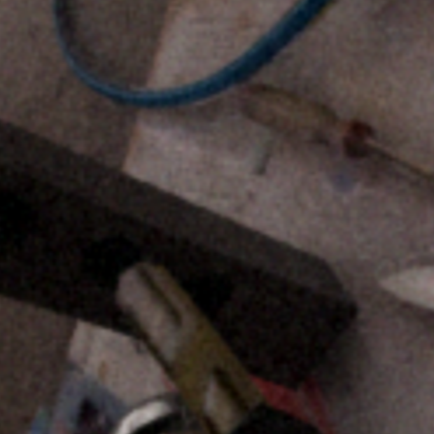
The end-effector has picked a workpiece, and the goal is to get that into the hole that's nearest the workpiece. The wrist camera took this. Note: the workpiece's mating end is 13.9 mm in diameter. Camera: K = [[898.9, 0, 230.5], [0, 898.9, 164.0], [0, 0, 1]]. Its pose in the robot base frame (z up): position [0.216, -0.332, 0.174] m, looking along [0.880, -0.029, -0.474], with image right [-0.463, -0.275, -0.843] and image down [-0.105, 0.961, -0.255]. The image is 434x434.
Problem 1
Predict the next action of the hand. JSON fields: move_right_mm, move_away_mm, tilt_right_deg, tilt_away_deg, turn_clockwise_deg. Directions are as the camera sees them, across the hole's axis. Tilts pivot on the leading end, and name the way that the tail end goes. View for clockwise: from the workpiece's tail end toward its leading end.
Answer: {"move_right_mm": -4.0, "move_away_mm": 4.9, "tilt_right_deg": -12, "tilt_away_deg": -11, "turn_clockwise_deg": 0}

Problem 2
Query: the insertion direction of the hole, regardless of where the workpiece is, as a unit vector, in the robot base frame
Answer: [0.92, -0.40, 0.00]

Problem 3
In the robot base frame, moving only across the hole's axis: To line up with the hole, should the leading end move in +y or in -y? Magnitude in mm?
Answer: 6 mm +y

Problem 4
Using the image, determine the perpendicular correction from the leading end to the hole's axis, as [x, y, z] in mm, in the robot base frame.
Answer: [2.6, 5.8, -0.1]

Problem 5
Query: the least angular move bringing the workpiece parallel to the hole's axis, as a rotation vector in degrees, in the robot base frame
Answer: [7, 15, 1]

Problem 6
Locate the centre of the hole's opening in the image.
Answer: [110, 261]

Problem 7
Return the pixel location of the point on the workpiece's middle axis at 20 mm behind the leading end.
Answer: [172, 328]

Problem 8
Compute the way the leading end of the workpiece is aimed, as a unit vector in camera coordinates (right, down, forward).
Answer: [-0.53, -0.54, 0.65]

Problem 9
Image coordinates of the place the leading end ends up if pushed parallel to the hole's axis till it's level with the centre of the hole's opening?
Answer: [120, 241]

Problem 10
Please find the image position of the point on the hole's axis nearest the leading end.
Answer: [122, 294]

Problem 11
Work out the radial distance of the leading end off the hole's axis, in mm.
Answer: 6
